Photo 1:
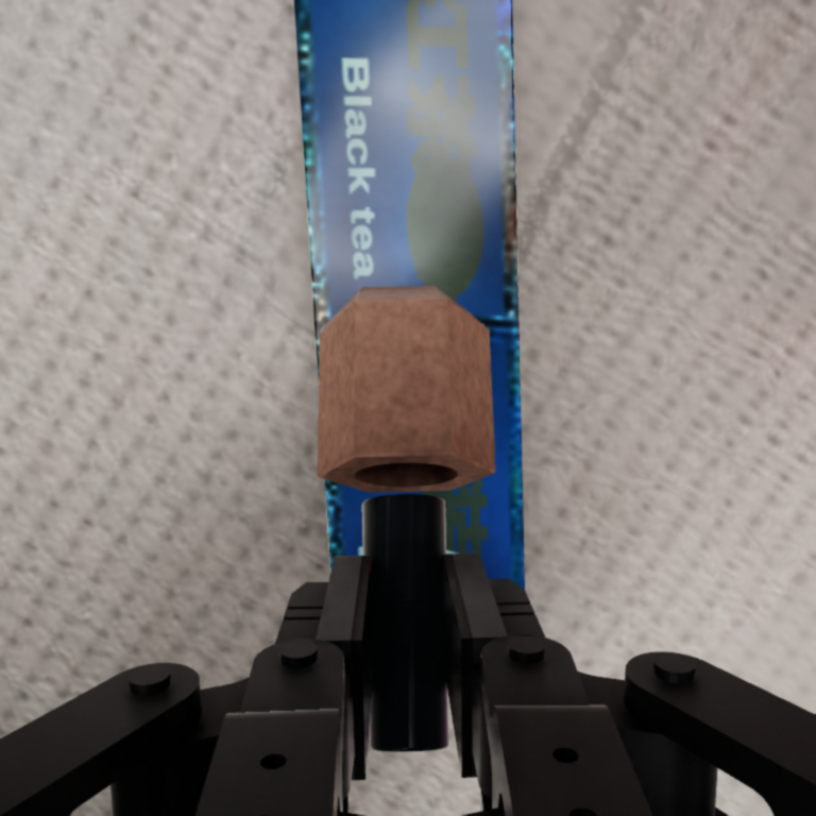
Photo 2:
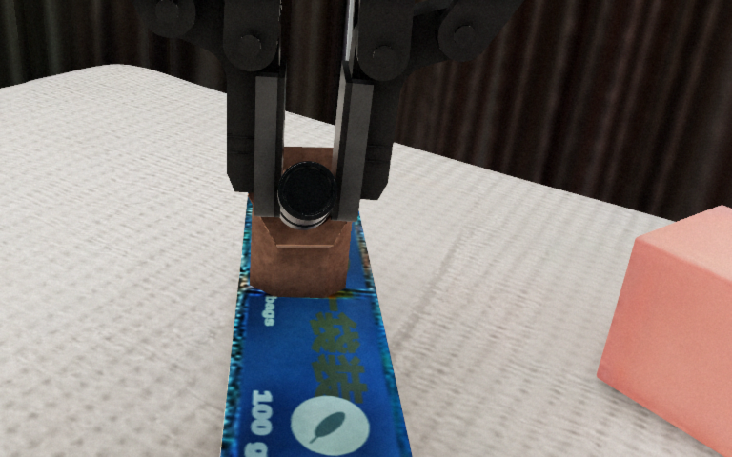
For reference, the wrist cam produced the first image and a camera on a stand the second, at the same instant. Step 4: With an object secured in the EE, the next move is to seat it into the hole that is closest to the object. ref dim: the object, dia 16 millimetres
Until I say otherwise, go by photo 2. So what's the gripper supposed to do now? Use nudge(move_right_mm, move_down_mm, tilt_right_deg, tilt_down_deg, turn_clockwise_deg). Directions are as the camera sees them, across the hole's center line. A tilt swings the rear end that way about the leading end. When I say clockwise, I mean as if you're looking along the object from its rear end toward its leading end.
nudge(0.7, -2.5, -1, -1, 0)
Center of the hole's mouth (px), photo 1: (406, 475)
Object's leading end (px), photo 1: (403, 501)
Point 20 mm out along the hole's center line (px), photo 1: (407, 581)
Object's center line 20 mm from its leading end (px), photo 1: (406, 608)
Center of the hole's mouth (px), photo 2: (305, 195)
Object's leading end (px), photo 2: (303, 203)
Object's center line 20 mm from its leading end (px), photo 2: (305, 198)
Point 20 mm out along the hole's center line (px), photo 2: (306, 189)
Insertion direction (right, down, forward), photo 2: [-0.10, 0.04, 0.99]
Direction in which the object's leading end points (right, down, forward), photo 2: [-0.11, 0.03, 0.99]
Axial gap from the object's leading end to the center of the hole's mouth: 4.6 mm
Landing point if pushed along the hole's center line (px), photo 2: (302, 204)
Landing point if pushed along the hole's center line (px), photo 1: (403, 478)
